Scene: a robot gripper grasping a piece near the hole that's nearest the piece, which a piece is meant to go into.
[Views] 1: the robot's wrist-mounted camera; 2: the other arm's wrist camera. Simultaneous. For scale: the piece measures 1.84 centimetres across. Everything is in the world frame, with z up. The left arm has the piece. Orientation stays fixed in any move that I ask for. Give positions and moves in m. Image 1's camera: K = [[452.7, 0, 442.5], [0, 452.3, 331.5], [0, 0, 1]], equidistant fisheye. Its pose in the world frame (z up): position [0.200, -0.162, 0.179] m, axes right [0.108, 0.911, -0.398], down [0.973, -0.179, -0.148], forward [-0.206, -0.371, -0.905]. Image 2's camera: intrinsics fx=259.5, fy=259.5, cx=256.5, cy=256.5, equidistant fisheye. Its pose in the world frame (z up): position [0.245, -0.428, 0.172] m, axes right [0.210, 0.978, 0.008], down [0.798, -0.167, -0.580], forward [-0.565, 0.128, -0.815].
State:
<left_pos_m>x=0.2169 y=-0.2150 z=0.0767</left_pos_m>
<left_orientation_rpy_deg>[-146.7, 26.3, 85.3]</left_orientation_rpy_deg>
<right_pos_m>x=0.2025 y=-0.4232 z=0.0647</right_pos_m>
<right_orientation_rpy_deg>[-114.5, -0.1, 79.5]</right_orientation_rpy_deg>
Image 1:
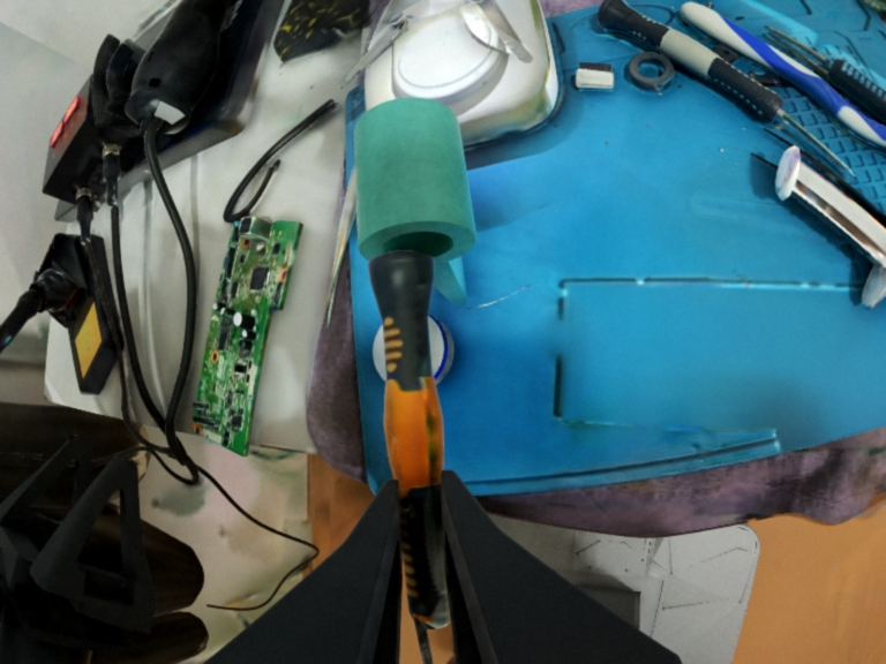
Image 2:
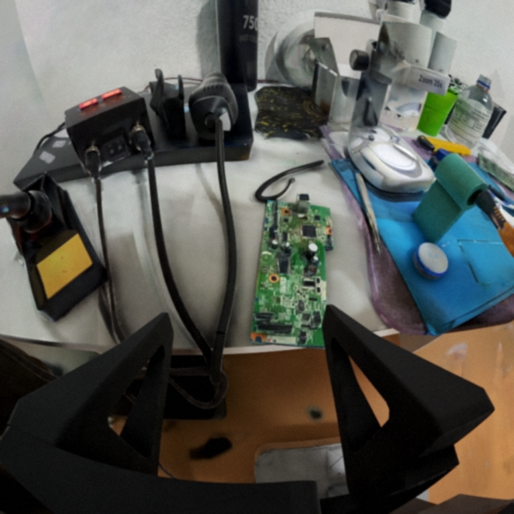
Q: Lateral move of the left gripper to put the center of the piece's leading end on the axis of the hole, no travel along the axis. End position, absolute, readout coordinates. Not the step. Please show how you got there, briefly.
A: Now at x=0.2169 y=-0.2150 z=0.0767
Move by x=0.0000 y=0.0022 z=-0.0071
x: 0.2169 + 0.0000 = 0.2169
y: -0.2150 + 0.0022 = -0.2128
z: 0.0767 - 0.0071 = 0.0696
So: x=0.2169 y=-0.2128 z=0.0696
